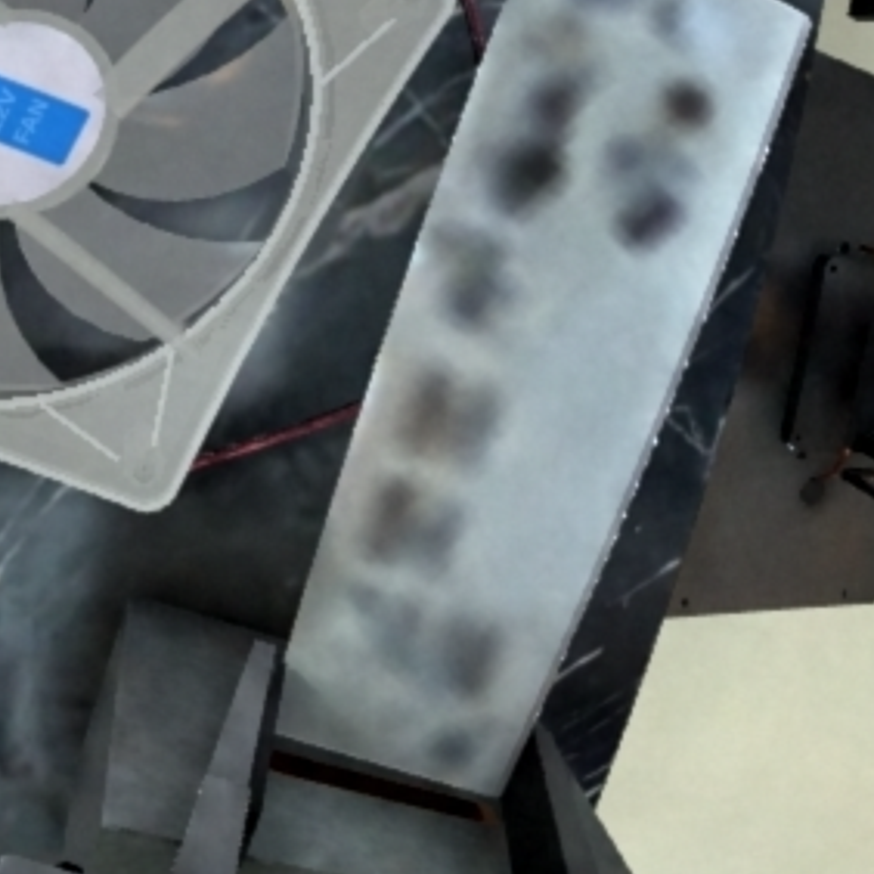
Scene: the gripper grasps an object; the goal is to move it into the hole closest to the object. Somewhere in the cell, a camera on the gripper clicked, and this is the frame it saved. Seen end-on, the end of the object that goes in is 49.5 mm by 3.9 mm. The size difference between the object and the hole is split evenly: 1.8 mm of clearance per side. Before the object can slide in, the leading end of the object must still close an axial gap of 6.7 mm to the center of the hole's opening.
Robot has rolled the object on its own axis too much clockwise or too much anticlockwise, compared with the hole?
clockwise

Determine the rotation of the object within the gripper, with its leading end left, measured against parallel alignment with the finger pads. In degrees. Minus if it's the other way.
-2

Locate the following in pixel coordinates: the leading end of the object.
[384, 764]

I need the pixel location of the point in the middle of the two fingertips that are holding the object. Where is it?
[397, 717]

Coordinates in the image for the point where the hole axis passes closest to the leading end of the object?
[385, 760]

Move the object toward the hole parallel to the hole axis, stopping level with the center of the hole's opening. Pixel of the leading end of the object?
[370, 789]

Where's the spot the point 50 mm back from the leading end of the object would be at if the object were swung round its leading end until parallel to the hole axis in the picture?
[502, 541]

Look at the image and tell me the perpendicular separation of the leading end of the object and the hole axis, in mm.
1.6 mm
